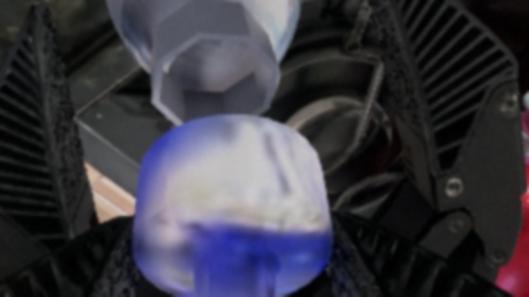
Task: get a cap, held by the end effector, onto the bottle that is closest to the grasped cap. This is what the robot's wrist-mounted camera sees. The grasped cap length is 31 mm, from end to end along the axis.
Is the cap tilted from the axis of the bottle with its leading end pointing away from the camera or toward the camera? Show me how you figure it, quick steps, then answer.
If it were straight, the cap would be seen about 46° from end-on
It's seen about 51° from end-on
Its tail end leans 51 - 46 = 5° away from the camera, so its leading end points toward the camera
=> toward
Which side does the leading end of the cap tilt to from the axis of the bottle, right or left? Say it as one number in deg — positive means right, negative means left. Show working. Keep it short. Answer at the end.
Leading end at [230, 175]
20 mm back along its center line: [234, 289]
If it were straight, that would be at [248, 279]
The difference has a component of 15.8 px left
At about 7.18 px/mm, that's 15.8 / 7.18 = 2.2 mm
Its tail end leans asin(2.2 / 20) = 6° that way, so its leading end points right
=> +6
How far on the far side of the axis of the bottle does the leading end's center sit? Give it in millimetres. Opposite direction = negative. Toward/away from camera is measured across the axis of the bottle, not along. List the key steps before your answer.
Leading end at [230, 175], bottle at [215, 86]
Gap along the axis ≈ 19.3 mm
Pushed straight on, it lands at [217, 102]
Its miss has a component of 16.4 px away from the camera
Scale that way ≈ 4.16 px/mm
Offset = 16.4 / 4.16 = 3.9 mm
=> +3.9
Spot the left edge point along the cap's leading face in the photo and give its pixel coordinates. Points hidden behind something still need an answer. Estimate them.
[140, 183]
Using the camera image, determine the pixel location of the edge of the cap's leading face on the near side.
[218, 112]
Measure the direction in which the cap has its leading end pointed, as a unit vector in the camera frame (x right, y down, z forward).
[-0.02, -0.63, 0.77]
